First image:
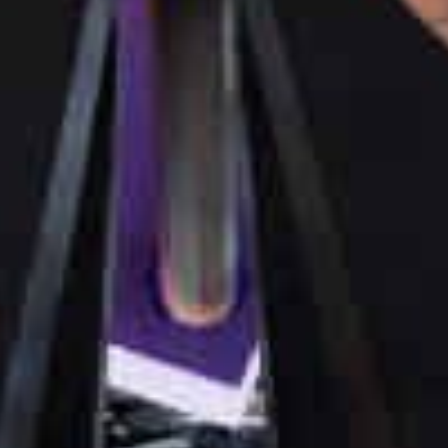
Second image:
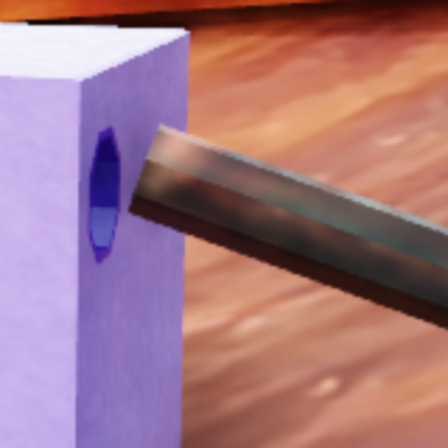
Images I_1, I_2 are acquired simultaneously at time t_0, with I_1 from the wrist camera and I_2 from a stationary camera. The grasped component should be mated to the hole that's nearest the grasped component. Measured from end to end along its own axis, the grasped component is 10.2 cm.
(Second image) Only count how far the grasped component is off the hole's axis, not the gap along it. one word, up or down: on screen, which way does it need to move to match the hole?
down
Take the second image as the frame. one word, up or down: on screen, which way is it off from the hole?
up
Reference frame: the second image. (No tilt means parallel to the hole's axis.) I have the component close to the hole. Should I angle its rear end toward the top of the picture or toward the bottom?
Top
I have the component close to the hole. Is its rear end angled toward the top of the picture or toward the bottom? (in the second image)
Bottom
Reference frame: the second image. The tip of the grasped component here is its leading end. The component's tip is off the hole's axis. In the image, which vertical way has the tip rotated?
Up
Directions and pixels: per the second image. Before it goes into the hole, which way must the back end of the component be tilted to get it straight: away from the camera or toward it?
The back end must be tilted 11° toward the camera.
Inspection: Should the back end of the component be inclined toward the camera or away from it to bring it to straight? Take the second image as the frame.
The back end should be inclined 11° toward the camera.
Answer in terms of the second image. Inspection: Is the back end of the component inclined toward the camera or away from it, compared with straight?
The back end is inclined 11° away from the camera.
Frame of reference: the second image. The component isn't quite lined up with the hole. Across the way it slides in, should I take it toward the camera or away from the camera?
away
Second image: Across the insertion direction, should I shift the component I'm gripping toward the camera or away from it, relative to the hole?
I should shift it away from the camera.
